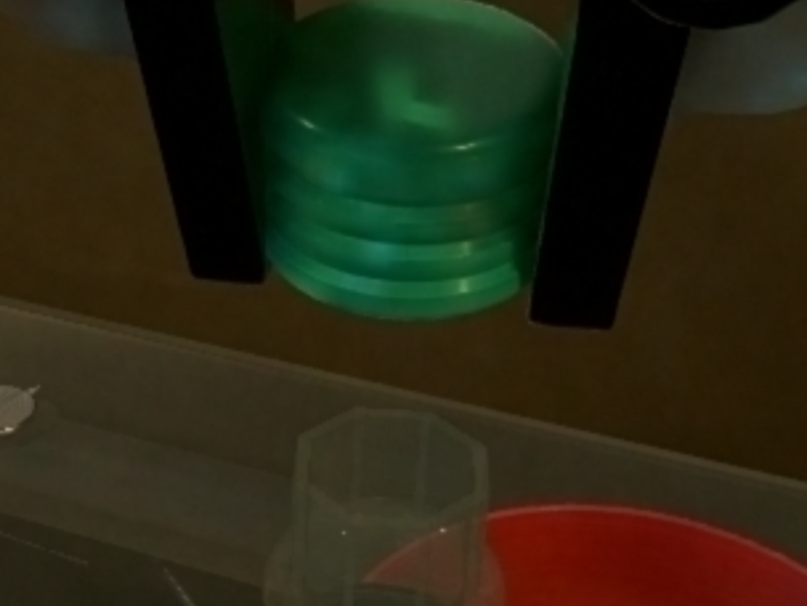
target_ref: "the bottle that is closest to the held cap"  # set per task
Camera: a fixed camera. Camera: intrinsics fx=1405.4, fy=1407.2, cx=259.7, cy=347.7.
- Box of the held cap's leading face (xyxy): [257, 150, 554, 327]
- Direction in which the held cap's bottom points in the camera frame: [0.02, 0.75, 0.66]
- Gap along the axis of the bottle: 27.4 mm
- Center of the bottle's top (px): (391, 464)
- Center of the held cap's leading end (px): (405, 231)

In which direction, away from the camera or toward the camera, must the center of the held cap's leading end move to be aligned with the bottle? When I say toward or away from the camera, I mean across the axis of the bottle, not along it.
Away

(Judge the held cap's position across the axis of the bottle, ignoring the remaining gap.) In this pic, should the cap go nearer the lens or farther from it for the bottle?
Farther
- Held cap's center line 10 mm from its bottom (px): (410, 134)
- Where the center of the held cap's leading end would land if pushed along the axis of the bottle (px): (388, 479)
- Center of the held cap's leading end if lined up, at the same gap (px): (407, 219)

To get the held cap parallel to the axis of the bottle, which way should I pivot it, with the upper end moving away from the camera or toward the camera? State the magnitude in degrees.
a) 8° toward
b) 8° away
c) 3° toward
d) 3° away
b

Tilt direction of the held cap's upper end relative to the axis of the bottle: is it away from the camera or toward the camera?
Toward
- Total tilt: 8°
